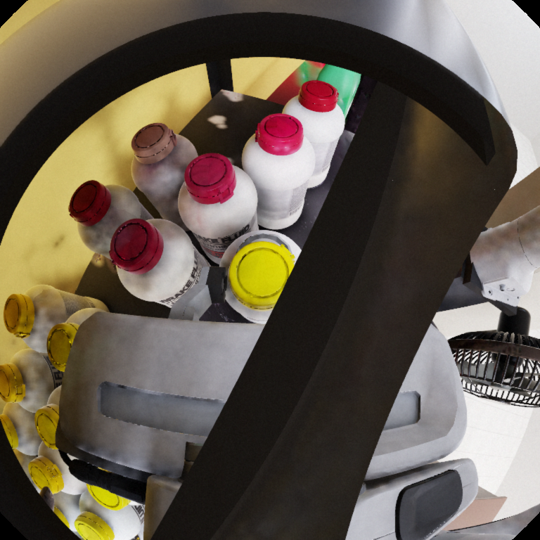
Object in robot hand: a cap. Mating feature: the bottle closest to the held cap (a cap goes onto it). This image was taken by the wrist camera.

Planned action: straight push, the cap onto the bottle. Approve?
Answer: No. Move the cap 13.0 mm up in the image. Then push it straight on.
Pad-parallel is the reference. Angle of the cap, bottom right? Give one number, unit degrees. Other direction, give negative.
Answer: 0
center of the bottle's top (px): (263, 259)
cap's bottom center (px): (263, 277)
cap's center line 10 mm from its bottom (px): (263, 273)
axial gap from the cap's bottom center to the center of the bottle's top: 1.6 mm
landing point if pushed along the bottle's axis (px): (263, 277)
